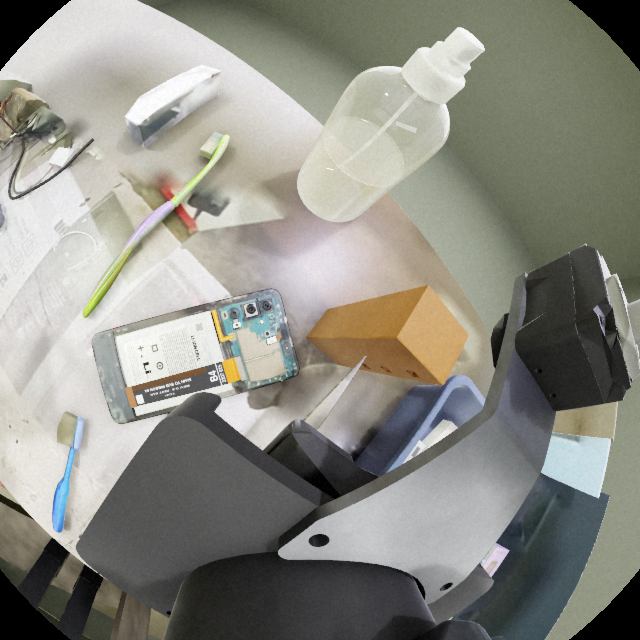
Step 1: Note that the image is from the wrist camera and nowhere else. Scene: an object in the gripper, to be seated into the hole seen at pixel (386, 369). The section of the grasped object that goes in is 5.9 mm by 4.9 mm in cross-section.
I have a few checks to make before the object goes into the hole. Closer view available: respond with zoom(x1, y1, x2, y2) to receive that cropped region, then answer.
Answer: zoom(320, 310, 430, 420)
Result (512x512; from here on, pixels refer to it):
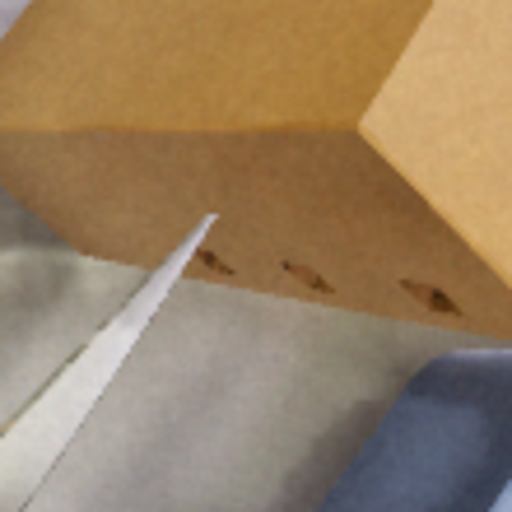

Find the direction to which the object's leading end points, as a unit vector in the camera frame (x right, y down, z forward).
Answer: [0.63, -0.73, 0.26]

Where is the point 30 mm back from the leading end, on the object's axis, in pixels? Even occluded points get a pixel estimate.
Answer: [56, 410]

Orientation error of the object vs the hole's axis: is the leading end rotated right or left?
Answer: right

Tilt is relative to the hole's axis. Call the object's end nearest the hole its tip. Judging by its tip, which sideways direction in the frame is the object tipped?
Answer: Right

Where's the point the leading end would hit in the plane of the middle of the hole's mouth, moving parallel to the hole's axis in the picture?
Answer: [225, 194]

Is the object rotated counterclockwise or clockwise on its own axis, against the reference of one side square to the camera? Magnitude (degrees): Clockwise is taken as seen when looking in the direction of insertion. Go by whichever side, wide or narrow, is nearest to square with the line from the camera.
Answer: Unclear from this view: probably between 17.0° clockwise and 28.0° counterclockwise. I'd look again from closer, or from another side.

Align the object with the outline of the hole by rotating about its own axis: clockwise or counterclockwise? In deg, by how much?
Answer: Can't tell exactly from this view: probably between 46.0° clockwise and 1.0° clockwise. I'd look again from closer, or from another side.

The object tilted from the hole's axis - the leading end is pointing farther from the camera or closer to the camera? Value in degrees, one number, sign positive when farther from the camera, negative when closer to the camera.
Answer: -0.2

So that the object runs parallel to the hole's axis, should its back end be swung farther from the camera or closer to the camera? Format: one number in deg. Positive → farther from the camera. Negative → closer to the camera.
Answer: -0.2

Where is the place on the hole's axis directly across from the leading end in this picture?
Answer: [295, 296]

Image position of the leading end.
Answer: [212, 214]

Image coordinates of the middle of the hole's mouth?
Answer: [308, 277]

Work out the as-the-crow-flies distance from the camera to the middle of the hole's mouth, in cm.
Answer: 16.8 cm

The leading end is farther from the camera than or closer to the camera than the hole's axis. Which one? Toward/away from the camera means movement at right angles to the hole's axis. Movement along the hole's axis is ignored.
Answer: closer

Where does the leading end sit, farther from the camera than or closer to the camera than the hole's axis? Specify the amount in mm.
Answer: closer, 10.5 mm
